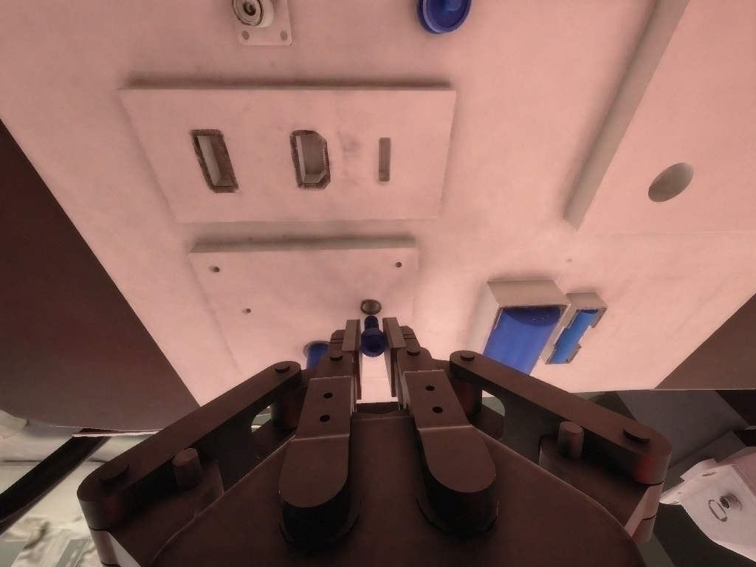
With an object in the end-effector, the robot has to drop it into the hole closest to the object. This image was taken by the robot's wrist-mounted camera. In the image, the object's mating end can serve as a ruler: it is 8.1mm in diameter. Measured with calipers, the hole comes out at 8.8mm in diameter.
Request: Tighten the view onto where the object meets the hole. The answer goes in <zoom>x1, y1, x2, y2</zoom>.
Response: <zoom>330, 280, 430, 380</zoom>
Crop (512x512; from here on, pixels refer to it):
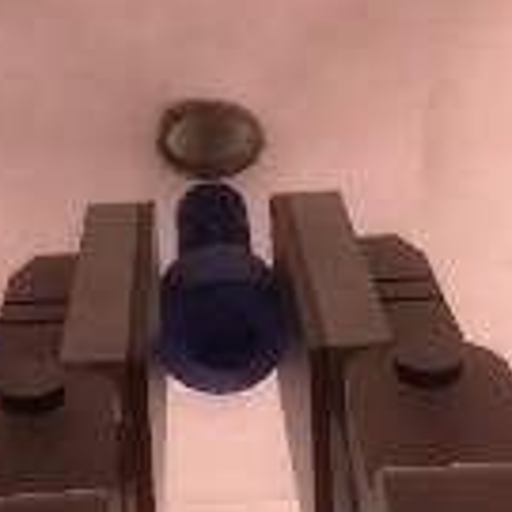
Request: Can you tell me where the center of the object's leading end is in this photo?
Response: [211, 213]
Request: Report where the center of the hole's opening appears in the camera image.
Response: [208, 140]
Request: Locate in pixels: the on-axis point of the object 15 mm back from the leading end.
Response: [216, 275]
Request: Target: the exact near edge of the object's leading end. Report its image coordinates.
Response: [209, 180]
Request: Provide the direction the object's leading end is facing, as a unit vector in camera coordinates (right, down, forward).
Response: [-0.05, -0.31, 0.95]
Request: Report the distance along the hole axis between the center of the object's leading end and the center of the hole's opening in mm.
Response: 2.8 mm
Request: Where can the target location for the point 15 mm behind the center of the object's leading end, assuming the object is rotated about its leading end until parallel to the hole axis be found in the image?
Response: [217, 317]
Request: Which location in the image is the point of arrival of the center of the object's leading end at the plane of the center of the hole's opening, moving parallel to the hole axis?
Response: [210, 195]
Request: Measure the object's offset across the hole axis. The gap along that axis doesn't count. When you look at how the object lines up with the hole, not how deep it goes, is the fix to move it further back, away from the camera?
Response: No
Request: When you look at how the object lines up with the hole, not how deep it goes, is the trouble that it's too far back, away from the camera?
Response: Yes
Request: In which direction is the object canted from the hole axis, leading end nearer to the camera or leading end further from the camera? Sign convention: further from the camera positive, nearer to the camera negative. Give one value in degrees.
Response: 21.5
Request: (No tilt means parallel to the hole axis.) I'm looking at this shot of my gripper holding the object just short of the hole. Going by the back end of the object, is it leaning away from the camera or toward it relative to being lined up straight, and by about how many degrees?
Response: Toward the camera, 21.5°
